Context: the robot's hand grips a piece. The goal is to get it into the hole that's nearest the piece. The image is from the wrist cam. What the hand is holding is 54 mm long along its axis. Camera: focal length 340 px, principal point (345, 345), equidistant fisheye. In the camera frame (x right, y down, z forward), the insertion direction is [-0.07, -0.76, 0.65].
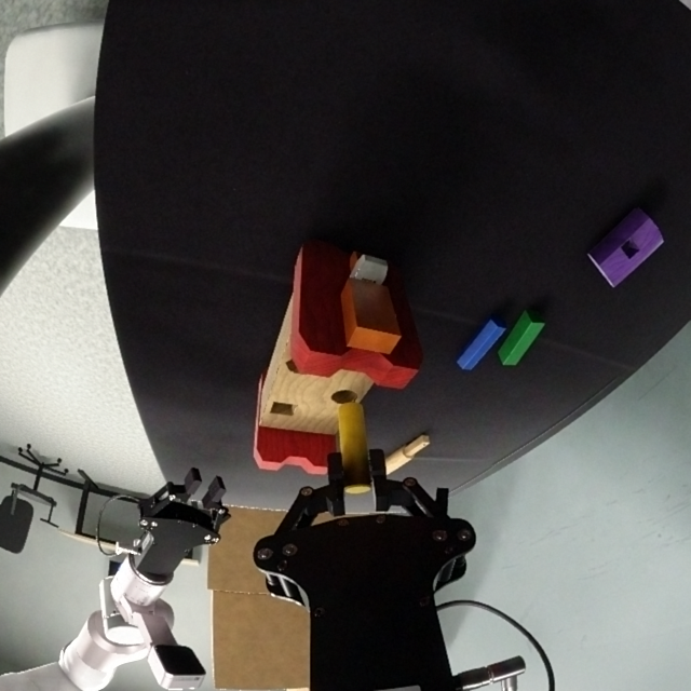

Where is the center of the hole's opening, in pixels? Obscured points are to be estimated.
(344, 397)

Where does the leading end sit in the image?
(350, 407)

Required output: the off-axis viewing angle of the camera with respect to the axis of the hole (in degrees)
58

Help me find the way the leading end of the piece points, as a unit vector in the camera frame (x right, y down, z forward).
[-0.07, -0.76, 0.64]

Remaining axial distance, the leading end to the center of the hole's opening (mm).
6.0 mm

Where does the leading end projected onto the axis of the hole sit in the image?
(344, 405)

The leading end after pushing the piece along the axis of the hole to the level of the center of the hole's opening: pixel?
(349, 399)

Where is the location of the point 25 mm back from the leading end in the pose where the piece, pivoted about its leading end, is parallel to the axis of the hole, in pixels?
(353, 443)

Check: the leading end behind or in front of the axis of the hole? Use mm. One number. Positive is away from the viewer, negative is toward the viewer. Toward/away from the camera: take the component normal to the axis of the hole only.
+3.1

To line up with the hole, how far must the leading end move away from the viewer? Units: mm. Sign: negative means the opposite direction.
-3.1

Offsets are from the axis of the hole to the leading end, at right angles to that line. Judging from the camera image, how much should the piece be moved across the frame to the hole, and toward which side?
3.3 mm toward the left

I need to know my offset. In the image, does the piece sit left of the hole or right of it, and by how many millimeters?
Right of it, 3.3 mm

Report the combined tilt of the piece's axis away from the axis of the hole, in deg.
1
